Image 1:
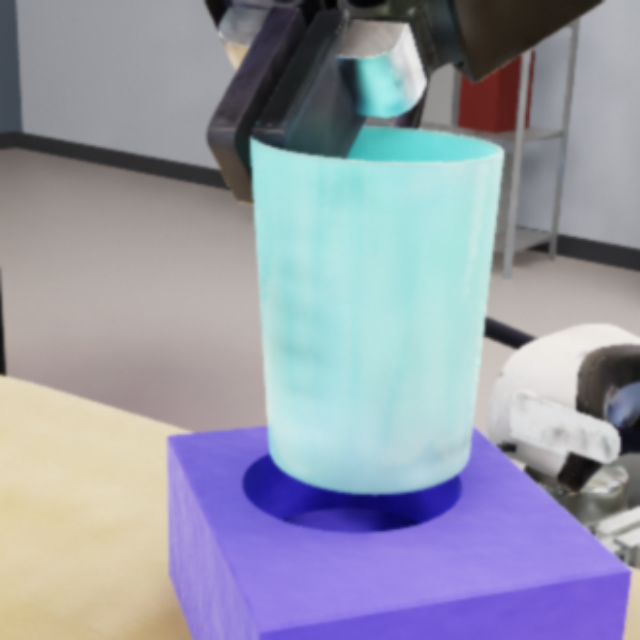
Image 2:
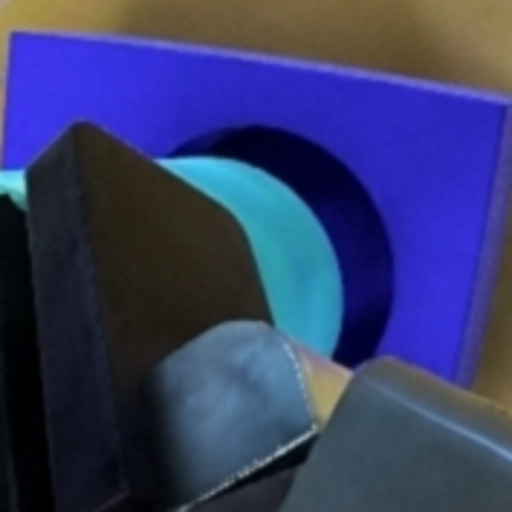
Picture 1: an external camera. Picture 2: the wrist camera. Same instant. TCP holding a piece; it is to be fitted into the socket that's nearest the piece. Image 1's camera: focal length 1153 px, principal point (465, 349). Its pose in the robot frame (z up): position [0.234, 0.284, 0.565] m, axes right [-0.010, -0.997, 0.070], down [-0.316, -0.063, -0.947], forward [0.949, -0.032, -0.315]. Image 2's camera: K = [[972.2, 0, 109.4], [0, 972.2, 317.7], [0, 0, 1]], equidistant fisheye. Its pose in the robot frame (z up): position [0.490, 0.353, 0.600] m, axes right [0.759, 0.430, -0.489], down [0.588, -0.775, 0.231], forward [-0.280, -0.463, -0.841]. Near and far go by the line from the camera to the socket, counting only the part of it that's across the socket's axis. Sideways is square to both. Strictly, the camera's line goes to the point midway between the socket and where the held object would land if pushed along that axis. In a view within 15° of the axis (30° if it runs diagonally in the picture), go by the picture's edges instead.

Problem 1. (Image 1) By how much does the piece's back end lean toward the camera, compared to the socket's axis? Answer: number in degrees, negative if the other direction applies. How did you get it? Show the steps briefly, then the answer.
If it were straight, the piece would be seen about 66° from end-on
It's seen about 66° from end-on
Its back end leans 66 - 66 = 0°
Answer: 0
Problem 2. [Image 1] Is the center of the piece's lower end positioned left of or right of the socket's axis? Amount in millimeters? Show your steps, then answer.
Leading end at (369, 453), socket at (353, 481)
Gap along the axis ≈ 7.5 mm
Pushed straight in, it lands at (368, 485)
Its miss has a component of 15.2 px right
Scale that way ≈ 4.7 px/mm
Offset = 15.2 / 4.7 = 3.2 mm
Answer: 3.2 mm right
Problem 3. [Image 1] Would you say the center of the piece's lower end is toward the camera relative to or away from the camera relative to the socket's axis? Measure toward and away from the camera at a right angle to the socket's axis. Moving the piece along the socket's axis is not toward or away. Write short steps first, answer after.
Image 1: leading end at (369, 453), socket at (353, 481)
Image 2: leading end at (215, 292), socket at (251, 272)
Let g be the gap along the axis, d the offset away from image 1's camera, and s the offset to the right in image 1
s ≈ 3.2 mm
In image 1 it looks 6.0 mm out along the axis: 0.9 g + 0.43 d = 6.0
In image 2 it looks 0.1 mm across the axis (down is positive): 0.85 d + 0.52 s = 0.1
Solving: g = 7.5 mm, d = -1.8 mm
Answer: Toward
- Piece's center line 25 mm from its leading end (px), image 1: (374, 341)
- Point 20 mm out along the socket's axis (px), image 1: (357, 394)
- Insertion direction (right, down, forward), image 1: [-0.07, 0.95, 0.31]
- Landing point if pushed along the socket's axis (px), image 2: (233, 283)
